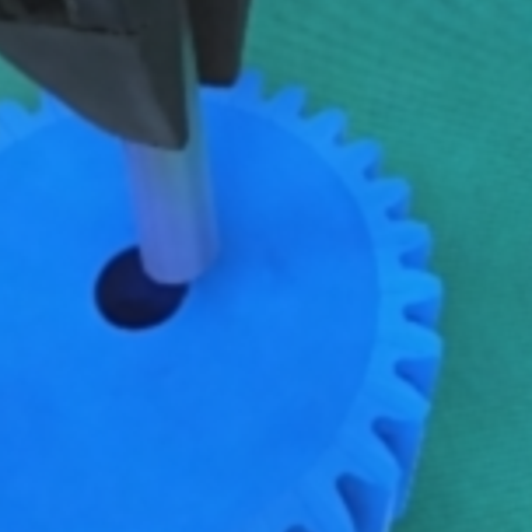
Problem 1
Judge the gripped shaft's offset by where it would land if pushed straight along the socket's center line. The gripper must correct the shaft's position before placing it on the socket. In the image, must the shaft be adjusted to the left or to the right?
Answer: To the left

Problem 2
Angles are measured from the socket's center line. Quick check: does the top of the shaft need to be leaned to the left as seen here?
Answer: No.

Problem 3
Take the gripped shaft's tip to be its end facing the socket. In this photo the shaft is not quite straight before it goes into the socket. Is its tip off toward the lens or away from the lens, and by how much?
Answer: Toward the lens, 9.7°

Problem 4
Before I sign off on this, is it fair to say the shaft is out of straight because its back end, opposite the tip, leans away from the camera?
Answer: Yes
